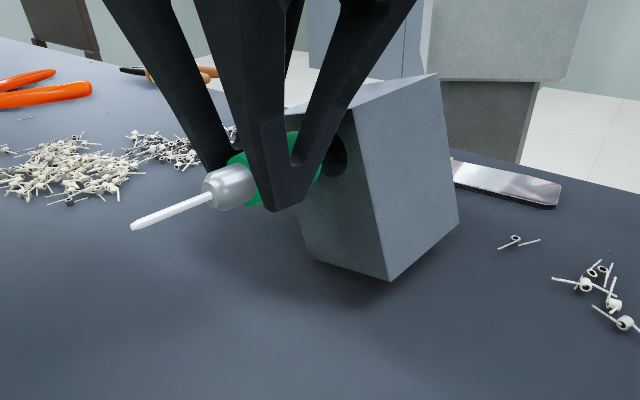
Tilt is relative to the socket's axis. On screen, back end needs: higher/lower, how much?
Lower, 2°
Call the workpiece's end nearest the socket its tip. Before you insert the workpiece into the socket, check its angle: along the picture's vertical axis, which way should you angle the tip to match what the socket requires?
Up
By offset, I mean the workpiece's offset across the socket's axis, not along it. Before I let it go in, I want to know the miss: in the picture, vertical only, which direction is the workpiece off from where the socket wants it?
Up
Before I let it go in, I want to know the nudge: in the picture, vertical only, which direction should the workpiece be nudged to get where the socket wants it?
Down
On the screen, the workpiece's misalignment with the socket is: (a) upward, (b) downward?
(a) upward
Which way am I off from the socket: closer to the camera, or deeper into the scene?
Deeper into the scene.
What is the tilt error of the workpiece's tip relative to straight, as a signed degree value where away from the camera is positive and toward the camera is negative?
+7°
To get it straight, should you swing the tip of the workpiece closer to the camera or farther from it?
closer
